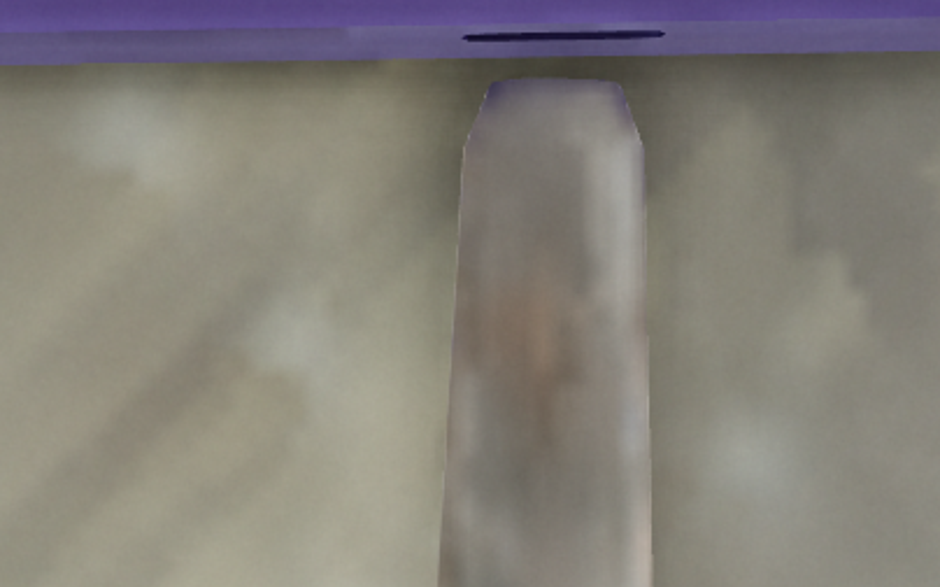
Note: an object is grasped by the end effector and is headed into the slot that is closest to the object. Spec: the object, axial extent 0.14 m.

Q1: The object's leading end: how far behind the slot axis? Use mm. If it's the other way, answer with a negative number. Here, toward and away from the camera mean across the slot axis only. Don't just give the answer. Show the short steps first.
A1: Leading end at [555, 82], slot at [563, 36]
Gap along the axis ≈ 2.4 mm
Pushed straight in, it lands at [554, 42]
Its miss has a component of 5.9 px away from the viewer
Scale that way ≈ 3.57 px/mm
Offset = 5.9 / 3.57 = 1.7 mm
Final answer: 1.7
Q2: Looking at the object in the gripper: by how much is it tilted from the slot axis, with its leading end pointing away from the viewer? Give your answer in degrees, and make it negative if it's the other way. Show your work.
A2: If it were straight, the object would be seen about 79° from end-on
It's seen about 69° from end-on
Its back end leans 79 - 69 = 10° toward the viewer, so its leading end points away from the viewer
Final answer: 10
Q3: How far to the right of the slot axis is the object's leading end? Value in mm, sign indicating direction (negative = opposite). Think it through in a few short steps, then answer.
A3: Leading end at [555, 82], slot at [563, 36]
Gap along the axis ≈ 2.4 mm
Pushed straight in, it lands at [554, 42]
Its miss has a component of 8.4 px to the left
Scale that way ≈ 16.54 px/mm
Offset = 8.4 / 16.54 = 0.5 mm
Final answer: -0.5
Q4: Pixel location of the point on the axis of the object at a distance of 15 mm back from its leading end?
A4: [549, 322]
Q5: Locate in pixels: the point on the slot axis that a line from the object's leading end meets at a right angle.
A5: [563, 77]
